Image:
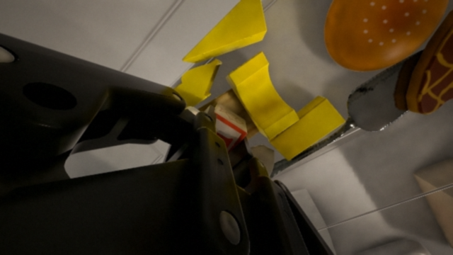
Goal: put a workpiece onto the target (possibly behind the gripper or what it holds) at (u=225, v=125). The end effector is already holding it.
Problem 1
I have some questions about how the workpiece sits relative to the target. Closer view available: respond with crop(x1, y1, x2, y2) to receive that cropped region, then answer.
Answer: crop(150, 30, 310, 190)
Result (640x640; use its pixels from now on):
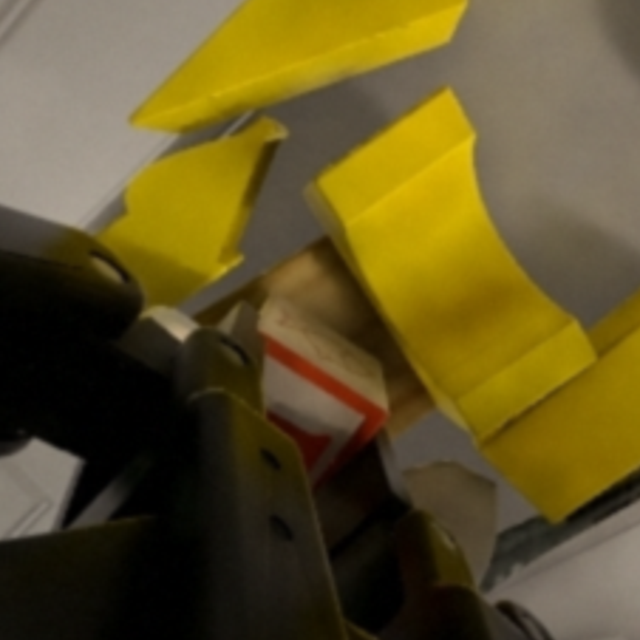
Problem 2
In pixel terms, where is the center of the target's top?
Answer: (303, 383)
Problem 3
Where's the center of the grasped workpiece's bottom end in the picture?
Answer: (293, 376)
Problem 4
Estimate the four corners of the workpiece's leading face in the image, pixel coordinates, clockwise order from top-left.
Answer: (272, 289), (381, 361), (311, 454), (207, 390)
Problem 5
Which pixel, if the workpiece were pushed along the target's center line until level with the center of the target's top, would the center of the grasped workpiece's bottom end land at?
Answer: (294, 372)
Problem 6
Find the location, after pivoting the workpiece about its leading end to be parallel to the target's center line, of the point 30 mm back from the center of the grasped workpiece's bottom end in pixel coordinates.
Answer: (271, 428)
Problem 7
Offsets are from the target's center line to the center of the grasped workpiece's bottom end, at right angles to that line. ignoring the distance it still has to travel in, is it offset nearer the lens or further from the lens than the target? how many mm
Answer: nearer the lens, 1.9 mm
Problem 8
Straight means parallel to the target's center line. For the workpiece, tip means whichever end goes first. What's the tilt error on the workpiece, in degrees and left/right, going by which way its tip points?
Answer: 4° left
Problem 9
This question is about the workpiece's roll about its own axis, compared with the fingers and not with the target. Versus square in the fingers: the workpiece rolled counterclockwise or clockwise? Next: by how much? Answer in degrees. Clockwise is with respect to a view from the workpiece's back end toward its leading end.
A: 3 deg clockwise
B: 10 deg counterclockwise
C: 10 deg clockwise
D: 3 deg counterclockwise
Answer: B
